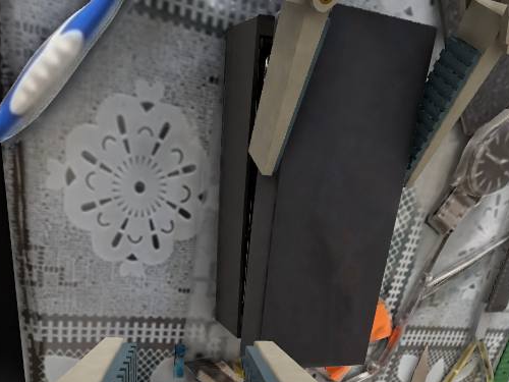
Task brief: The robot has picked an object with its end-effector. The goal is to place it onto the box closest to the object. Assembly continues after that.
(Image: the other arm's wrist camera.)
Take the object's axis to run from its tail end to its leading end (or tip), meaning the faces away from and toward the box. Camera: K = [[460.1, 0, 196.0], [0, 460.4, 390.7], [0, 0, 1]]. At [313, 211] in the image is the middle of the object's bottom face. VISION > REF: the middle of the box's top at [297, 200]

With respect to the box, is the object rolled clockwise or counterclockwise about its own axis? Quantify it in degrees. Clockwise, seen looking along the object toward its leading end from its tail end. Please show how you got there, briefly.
Across its leading end, its midline runs from [291, 354] to [341, 26]
Matched to the box, that would run from [301, 354] to [328, 24]
So it's rolled about 5° clockwise
Final answer: 5 deg clockwise
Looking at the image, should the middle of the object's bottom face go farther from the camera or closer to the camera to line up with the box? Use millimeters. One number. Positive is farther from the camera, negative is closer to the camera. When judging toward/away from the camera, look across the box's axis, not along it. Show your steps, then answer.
Leading end at [313, 211], box at [297, 200]
Gap along the axis ≈ 11.6 mm
Pushed straight on, it lands at [301, 208]
Its miss has a component of 5.6 px farther from the camera
Scale that way ≈ 1.61 px/mm
Offset = 5.6 / 1.61 = 3.5 mm
Final answer: -3.5
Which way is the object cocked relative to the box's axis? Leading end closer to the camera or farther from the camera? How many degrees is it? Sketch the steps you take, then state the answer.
Leading end at [313, 211]
20 mm back along its center line: [336, 214]
If it were straight, that would be at [337, 218]
The difference has a component of 2.5 px closer to the camera
At about 1.72 px/mm, that's 2.5 / 1.72 = 1.5 mm
Its tail end leans asin(1.5 / 20) = 4° that way, so its leading end points farther from the camera
Final answer: 4 deg farther
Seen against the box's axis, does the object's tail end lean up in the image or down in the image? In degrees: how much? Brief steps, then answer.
Leading end at [313, 211]
20 mm back along its center line: [336, 214]
If it were straight, that would be at [337, 218]
The difference has a component of 3.8 px up in the image
At about 2.35 px/mm, that's 3.8 / 2.35 = 1.6 mm
Its tail end leans asin(1.6 / 20) = 5° that way, so its leading end points down in the image
Final answer: 5 deg up
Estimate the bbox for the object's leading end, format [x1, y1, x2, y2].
[238, 12, 402, 357]
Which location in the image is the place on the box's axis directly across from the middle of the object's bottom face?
[310, 203]
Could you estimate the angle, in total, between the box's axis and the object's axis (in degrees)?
6
